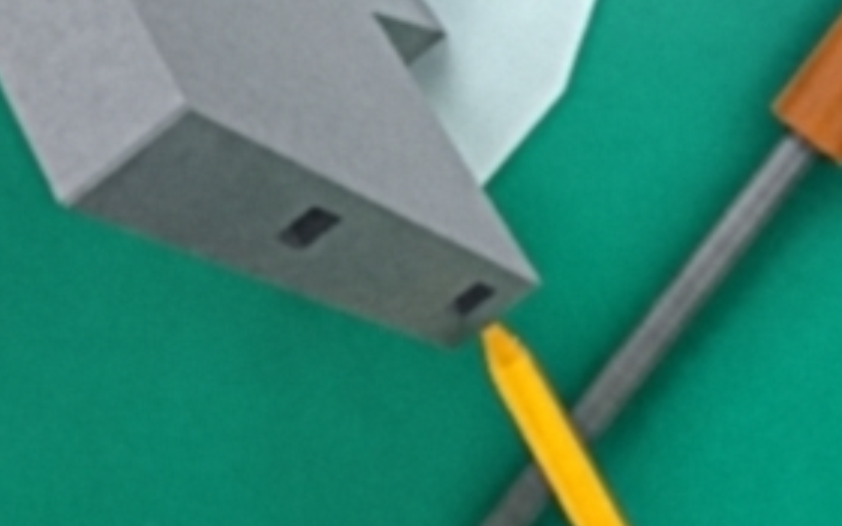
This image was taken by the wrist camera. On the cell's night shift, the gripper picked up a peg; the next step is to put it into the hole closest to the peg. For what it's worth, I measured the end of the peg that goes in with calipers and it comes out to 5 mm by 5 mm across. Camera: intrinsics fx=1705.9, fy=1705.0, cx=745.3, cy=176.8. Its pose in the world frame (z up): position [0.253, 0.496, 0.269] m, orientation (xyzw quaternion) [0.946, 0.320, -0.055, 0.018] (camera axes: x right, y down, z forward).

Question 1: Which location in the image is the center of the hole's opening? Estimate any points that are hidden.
[470, 300]
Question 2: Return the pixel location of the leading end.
[491, 328]
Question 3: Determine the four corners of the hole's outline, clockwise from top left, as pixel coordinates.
[441, 309], [477, 281], [498, 290], [462, 318]
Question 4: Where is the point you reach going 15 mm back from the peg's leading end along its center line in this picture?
[550, 432]
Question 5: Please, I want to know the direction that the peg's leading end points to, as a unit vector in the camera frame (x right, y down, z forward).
[-0.51, -0.80, 0.31]
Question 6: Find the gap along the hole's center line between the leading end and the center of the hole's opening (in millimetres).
5
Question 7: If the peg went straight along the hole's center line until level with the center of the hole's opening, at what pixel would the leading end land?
[473, 297]
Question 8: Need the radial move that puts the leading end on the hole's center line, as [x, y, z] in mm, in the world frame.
[-0.1, -0.5, 0.0]
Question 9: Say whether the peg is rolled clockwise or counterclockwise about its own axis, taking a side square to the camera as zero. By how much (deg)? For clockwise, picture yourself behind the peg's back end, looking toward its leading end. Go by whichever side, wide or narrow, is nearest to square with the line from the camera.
Can't tell exactly from this view: probably between 6.0 deg clockwise and 28.0 deg counterclockwise. I'd look again from closer, or from another side.
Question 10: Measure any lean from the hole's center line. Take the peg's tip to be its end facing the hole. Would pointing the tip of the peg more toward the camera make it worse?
Yes
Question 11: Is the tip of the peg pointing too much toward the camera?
Yes
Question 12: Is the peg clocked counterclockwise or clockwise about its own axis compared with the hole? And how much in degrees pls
Unclear from this view: probably between 20.0 deg clockwise and 14.0 deg counterclockwise. I'd look again from closer, or from another side.
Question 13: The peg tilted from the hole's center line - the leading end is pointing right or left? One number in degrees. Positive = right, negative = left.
1.7
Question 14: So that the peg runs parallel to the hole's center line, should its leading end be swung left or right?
left
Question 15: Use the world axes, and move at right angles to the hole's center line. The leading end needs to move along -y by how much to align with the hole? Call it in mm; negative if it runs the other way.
0
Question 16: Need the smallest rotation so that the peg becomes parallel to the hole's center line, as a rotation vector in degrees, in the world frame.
[-2, -4, 3]
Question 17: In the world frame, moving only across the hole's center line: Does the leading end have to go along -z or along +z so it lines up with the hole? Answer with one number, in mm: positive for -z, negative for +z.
0
